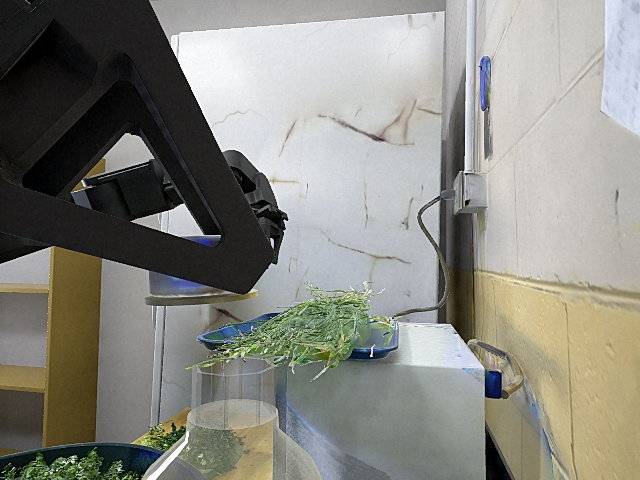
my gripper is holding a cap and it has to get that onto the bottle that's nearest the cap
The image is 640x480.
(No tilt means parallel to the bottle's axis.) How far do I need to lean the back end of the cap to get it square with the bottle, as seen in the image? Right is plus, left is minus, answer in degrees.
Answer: 3.7°
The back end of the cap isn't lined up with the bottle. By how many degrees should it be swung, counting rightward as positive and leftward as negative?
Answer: +3.7°
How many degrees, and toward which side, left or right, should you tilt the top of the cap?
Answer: 3.7 degrees, right
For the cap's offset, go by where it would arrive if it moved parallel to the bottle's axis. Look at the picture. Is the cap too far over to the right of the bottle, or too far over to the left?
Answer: left
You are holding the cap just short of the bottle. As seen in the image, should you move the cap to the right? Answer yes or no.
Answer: Yes
